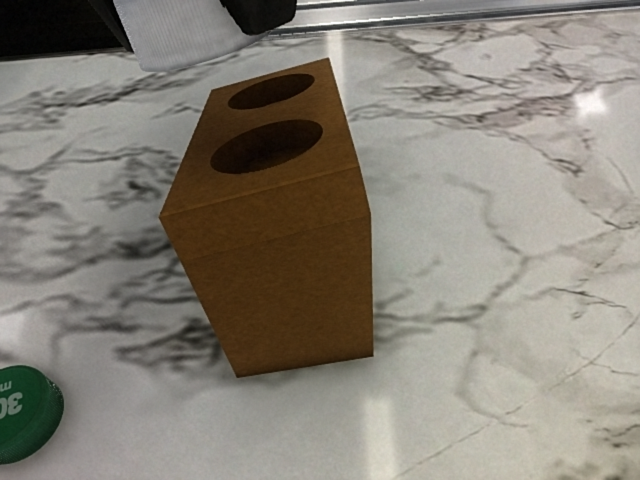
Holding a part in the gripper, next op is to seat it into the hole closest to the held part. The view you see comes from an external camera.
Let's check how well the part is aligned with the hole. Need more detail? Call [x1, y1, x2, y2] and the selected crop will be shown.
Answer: [100, 0, 430, 330]
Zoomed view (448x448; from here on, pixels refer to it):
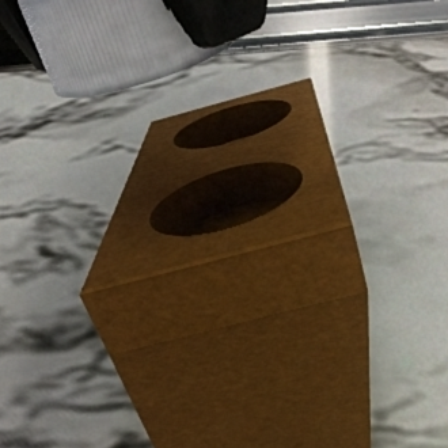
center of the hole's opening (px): (225,196)
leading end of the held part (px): (145,64)
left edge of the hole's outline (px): (149,221)
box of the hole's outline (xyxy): [150, 162, 302, 235]
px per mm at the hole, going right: 5.0
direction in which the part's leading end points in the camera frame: [0.24, 0.81, 0.53]
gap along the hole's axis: 30.4 mm
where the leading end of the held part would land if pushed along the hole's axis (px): (205,228)
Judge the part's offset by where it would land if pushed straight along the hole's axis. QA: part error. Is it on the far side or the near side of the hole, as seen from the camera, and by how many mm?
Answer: Near side, 12.4 mm
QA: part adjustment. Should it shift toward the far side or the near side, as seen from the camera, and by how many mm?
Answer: Far side, 12.4 mm
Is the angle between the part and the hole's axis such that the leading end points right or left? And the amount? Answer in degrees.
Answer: 0°
